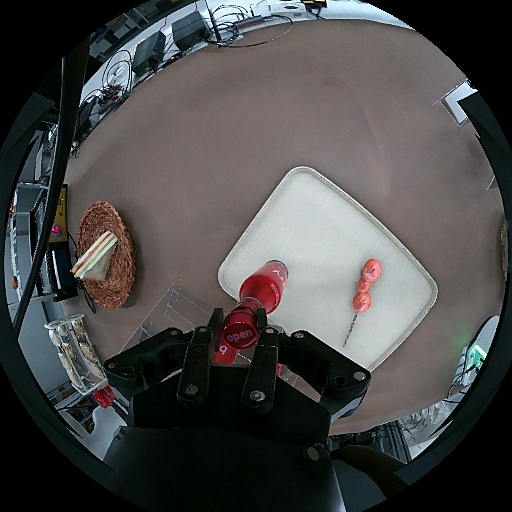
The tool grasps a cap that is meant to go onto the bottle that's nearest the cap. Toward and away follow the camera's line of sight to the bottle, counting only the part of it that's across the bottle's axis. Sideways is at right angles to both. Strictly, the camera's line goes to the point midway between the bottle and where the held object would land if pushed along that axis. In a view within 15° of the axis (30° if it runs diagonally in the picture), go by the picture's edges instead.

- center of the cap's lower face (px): (240, 325)
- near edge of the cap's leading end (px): (249, 312)
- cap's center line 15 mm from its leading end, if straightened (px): (235, 333)
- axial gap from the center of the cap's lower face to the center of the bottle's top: 0.43 cm
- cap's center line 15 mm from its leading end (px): (240, 334)

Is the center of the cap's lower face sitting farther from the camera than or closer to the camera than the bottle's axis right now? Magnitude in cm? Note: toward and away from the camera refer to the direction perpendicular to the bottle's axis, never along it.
farther, 0.47 cm

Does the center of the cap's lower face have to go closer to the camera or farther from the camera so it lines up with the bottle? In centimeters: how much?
closer, 0.47 cm
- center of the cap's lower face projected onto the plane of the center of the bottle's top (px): (242, 323)

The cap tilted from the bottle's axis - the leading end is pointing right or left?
left
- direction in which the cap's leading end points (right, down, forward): [-0.02, -0.16, 0.99]
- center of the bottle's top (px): (243, 318)
